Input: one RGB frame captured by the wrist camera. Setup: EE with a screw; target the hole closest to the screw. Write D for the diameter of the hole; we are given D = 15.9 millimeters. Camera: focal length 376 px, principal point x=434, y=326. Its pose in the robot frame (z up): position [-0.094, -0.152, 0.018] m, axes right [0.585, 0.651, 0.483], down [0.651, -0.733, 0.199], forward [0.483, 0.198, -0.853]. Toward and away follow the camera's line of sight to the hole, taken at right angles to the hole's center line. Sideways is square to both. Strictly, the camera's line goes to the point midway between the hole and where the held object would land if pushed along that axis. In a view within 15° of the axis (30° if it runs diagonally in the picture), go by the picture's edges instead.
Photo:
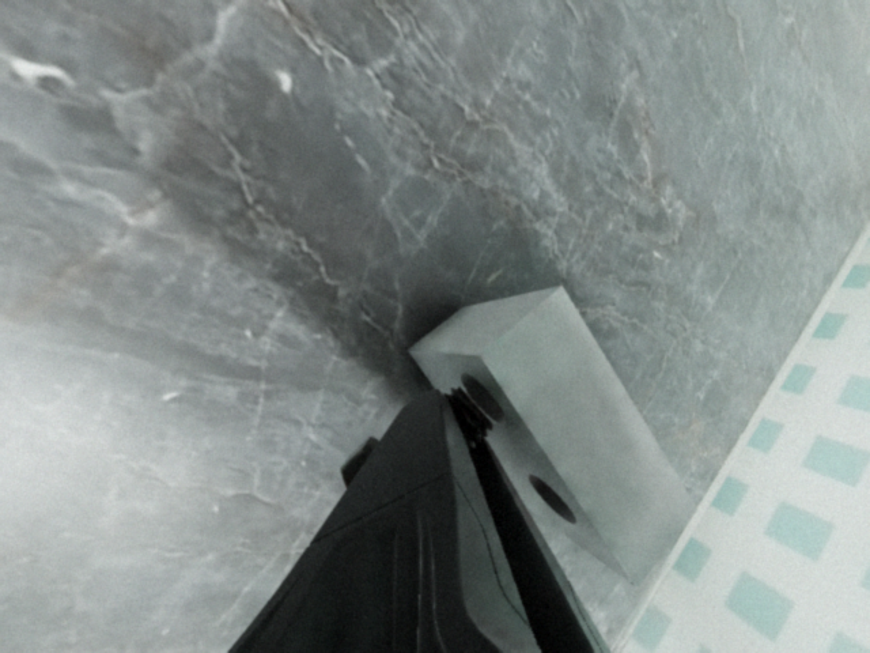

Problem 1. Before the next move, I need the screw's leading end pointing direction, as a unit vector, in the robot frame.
[0.03, 0.98, 0.19]

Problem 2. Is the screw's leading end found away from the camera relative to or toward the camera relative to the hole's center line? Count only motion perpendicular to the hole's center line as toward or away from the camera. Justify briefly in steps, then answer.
Leading end at x=476, y=405, hole at x=482, y=398
Gap along the axis ≈ 2.8 mm
Pushed straight in, it lands at x=485, y=398
Its miss has a component of 2.5 px toward the camera
Scale that way ≈ 1.12 px/mm
Offset = 2.5 / 1.12 = 2.2 mm
=> Toward

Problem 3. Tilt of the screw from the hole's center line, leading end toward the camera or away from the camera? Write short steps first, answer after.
Leading end at x=476, y=405
10 mm back along its center line: x=445, y=433
If it were straight, that would be at x=445, y=433
The difference has a component of 1.6 px away from the camera
At about 0.62 px/mm, that's 1.6 / 0.62 = 2.6 mm
Its tail end leans asin(2.6 / 10) = 15° that way, so its leading end points toward the camera
=> Toward

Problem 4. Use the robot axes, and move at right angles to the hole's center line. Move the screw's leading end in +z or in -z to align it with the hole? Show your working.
Move down in the image ≈ -0.4 mm, along [0.75, -0.16, 0.65]
Move away from the camera ≈ 2.3 mm, along [0.63, -0.13, -0.76]
z: -0.4 × 0.65 + 2.3 × -0.76 = -2.0 mm
=> -z

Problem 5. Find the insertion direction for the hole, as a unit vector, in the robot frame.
[0.21, 0.98, 0.00]
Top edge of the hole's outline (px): x=461, y=374
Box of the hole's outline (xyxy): [460, 373, 505, 423]
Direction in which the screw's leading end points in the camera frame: [0.75, -0.66, 0.04]
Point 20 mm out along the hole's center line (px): x=420, y=452
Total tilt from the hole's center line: 15°
